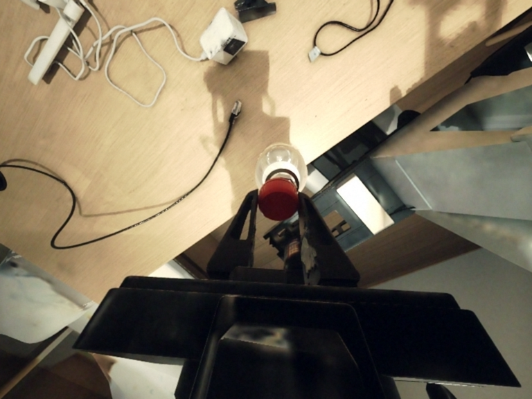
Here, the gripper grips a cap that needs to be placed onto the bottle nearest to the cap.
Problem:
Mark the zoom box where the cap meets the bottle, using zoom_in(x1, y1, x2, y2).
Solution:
zoom_in(230, 150, 330, 250)
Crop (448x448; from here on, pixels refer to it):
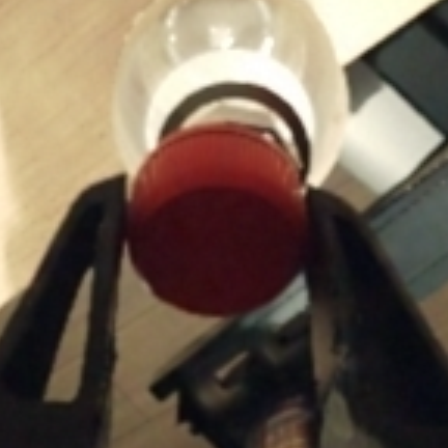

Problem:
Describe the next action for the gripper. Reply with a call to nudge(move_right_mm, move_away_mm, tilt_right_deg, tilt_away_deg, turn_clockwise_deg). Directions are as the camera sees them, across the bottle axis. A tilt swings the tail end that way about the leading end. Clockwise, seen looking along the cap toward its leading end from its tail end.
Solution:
nudge(3.7, -0.3, 0, -11, 0)

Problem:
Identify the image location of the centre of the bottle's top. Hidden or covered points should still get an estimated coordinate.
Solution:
(235, 184)

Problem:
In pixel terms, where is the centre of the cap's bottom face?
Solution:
(215, 199)

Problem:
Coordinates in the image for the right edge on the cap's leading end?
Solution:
(301, 194)

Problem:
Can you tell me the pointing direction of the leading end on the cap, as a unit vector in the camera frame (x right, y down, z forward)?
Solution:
[0.05, -0.56, 0.83]

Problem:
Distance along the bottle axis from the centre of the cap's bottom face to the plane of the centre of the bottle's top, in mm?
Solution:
6.6 mm

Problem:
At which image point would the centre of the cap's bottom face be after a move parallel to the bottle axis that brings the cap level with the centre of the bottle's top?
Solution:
(215, 186)

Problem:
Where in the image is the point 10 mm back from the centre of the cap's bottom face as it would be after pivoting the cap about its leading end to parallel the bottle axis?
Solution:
(216, 219)
